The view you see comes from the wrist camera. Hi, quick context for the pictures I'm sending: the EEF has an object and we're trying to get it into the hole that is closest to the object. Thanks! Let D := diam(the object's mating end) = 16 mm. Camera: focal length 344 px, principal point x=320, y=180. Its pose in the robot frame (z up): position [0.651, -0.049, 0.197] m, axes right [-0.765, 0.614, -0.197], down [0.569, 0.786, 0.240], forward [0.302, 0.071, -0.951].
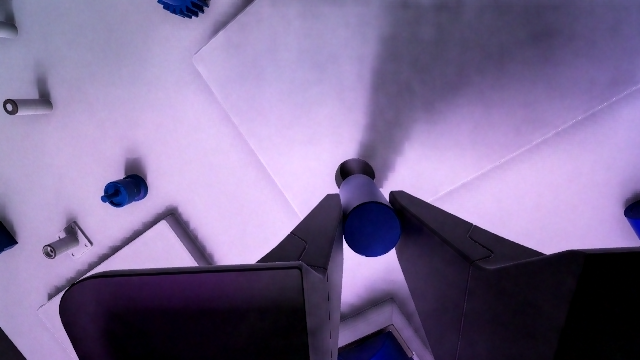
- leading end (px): x=358, y=193
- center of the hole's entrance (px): x=354, y=178
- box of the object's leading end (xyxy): [338, 173, 377, 211]
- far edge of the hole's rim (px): x=348, y=196
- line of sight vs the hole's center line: 15 deg
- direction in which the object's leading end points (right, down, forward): [0.03, -0.16, 0.99]
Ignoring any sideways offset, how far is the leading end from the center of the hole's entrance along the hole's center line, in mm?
Unclear from nearly end-on: about 0 to 9 mm. A look from the side would settle it.
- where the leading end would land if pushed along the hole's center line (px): x=359, y=190
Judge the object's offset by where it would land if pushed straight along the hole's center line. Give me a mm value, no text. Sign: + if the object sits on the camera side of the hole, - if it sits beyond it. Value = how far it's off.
-4.5
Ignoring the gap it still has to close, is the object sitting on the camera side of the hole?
No
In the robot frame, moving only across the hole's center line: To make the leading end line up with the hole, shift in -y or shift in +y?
-y
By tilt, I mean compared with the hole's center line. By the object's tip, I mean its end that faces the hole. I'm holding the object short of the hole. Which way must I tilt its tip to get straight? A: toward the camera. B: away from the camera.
A
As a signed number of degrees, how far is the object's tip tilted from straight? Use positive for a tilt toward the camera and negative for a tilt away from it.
-8°
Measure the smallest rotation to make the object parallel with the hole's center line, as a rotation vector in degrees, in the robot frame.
[2, 10, 0]
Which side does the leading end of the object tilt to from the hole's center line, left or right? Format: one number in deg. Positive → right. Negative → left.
-7
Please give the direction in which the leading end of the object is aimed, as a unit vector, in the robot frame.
[0.18, -0.04, -0.98]
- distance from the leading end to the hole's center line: 5.7 mm
